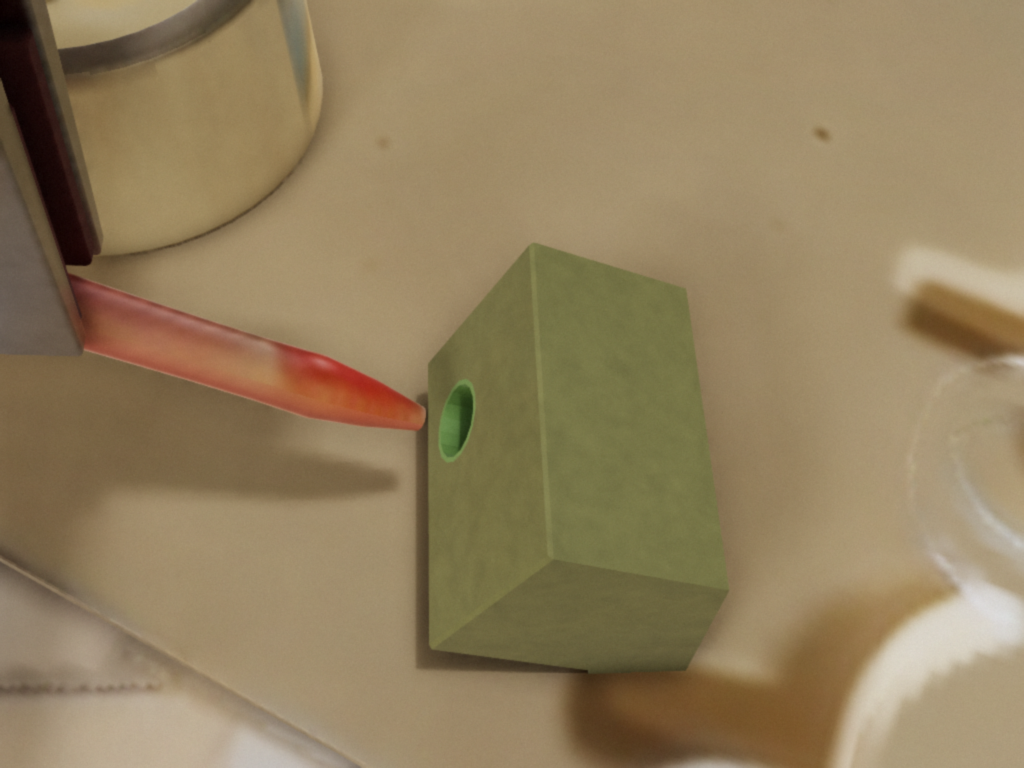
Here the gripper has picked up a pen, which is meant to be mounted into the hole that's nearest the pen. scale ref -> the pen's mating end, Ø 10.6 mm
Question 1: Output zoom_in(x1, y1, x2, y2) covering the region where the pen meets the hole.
zoom_in(180, 210, 540, 570)
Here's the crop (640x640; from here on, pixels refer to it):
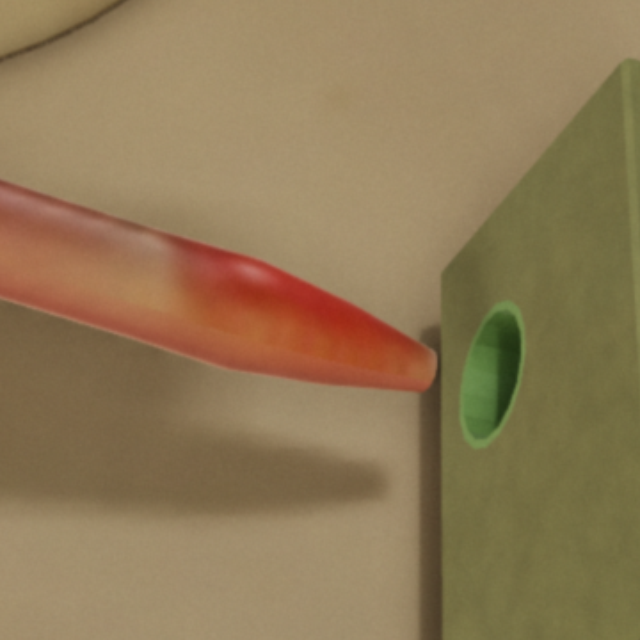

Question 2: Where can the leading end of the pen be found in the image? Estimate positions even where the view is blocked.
(425, 371)

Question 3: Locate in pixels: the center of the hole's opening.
(491, 374)

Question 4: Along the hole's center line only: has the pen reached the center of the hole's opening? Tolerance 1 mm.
no

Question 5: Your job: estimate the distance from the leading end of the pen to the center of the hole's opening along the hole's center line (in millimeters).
8.0

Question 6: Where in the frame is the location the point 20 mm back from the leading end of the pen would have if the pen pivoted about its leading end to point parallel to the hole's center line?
(228, 327)

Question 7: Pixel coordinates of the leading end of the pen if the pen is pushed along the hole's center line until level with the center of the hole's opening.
(499, 387)

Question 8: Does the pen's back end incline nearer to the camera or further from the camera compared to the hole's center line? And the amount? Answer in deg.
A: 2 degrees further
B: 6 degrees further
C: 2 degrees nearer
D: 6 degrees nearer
D

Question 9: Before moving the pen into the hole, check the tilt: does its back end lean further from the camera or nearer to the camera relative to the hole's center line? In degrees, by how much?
6 degrees nearer

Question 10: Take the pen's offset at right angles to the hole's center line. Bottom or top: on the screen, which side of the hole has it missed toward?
bottom

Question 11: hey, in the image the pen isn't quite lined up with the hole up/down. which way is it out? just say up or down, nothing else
down

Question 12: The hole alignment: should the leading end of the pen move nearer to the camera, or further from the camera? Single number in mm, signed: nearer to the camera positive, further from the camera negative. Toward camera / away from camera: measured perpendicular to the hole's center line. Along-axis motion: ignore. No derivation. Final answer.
-2.8

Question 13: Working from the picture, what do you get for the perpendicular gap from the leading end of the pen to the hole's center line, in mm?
3.0
